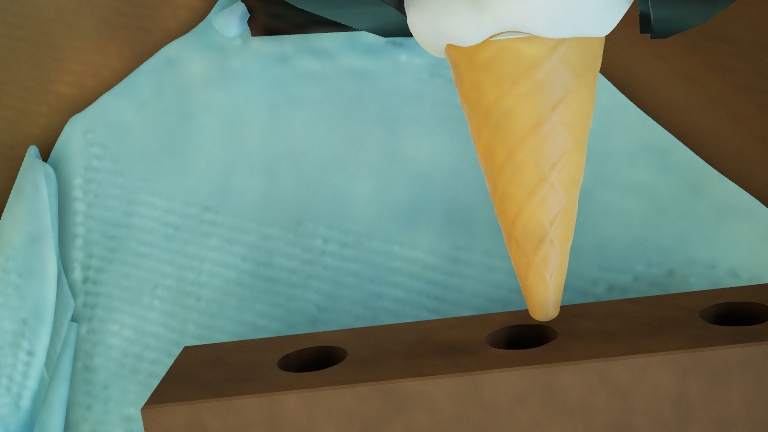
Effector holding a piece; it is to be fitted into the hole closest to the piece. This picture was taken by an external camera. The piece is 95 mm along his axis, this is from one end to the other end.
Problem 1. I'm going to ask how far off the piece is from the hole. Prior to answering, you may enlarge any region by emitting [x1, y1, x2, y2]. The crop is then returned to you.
[400, 72, 760, 432]
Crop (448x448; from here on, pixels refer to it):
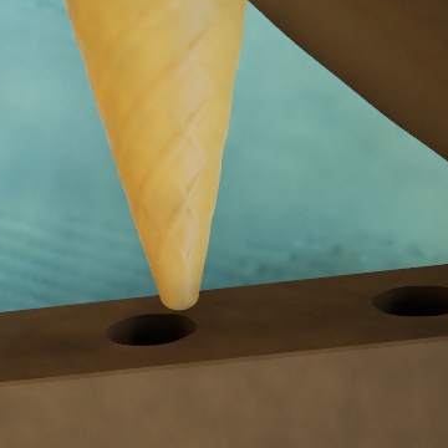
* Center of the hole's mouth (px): (150, 329)
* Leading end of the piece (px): (180, 309)
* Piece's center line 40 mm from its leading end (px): (160, 48)
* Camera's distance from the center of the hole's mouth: 20.4 cm
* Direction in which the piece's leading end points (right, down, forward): [0.10, 0.98, 0.15]
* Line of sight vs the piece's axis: 75 deg
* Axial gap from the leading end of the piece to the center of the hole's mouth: 4 mm
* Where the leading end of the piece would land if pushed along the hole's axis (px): (182, 330)
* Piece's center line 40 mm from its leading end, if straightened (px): (153, 51)

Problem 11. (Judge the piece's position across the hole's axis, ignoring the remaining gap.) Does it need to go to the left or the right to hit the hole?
left

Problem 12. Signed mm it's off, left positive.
-5 mm

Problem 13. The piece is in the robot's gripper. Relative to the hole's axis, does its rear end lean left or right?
Right

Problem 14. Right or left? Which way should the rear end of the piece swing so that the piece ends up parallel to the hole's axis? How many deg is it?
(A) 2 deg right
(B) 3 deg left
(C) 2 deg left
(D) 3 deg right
C

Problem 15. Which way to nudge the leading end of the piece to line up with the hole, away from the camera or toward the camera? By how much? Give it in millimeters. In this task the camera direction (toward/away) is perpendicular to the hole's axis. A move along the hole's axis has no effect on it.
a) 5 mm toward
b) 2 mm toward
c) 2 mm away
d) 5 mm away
c

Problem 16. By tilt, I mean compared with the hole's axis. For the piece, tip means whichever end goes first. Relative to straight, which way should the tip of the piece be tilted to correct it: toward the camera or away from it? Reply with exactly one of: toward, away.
away

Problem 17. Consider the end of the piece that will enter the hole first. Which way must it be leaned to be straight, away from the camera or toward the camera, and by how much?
Away from the camera, 4°
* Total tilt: 5 deg
